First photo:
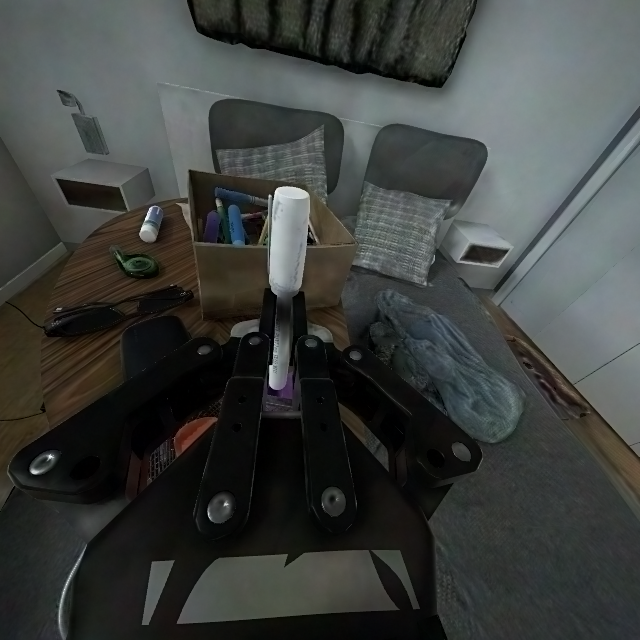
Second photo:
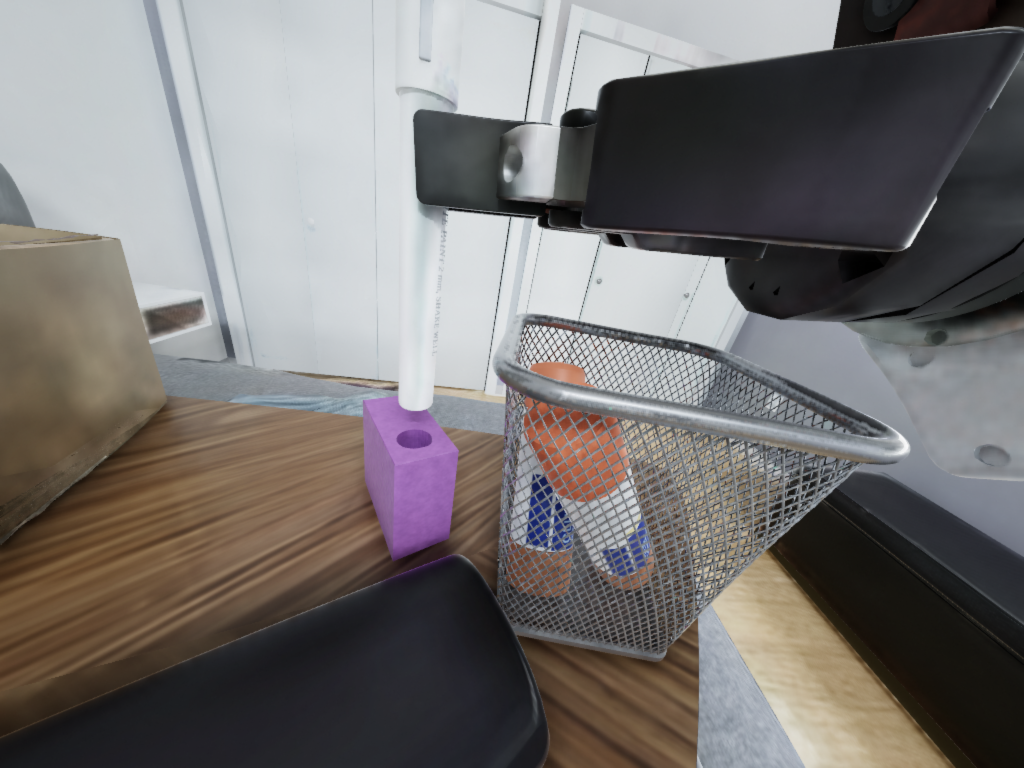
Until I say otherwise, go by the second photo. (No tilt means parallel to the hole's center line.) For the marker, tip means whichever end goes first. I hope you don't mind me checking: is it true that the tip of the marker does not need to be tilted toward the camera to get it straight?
No
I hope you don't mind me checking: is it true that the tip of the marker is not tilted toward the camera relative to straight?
Yes
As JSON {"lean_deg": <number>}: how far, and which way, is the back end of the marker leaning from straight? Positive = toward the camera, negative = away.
{"lean_deg": 3}
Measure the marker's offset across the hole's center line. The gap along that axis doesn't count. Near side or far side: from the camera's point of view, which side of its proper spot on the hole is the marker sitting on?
Far side
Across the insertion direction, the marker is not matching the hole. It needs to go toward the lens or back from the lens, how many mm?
Toward the lens, 1.6 mm.
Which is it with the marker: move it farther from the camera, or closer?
Move it closer to the camera, 1.6 mm.
